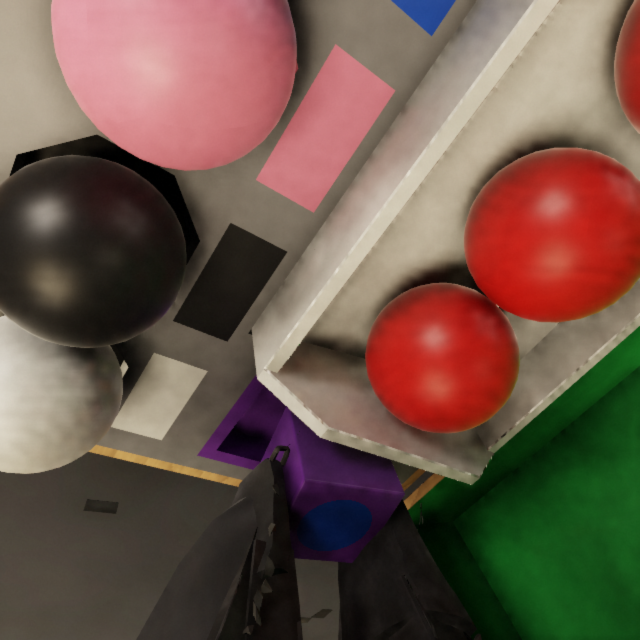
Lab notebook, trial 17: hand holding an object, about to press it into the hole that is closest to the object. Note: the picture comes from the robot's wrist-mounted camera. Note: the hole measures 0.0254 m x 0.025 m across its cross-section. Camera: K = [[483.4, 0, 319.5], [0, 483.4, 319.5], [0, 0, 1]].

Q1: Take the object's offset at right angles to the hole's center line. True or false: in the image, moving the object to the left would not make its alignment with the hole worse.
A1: True
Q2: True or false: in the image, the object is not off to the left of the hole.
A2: True
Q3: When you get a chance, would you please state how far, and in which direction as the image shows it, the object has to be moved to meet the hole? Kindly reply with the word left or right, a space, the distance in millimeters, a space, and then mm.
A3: left 6 mm
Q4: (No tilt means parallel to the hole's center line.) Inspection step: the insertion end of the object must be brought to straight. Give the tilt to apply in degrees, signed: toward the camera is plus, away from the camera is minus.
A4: 6°
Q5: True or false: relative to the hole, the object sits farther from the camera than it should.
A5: False
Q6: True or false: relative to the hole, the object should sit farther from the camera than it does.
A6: True
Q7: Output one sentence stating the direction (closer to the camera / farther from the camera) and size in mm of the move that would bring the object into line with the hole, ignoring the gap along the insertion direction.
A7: Move it 2 mm farther from the camera.
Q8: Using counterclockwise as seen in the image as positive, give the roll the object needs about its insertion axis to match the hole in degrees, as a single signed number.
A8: -11
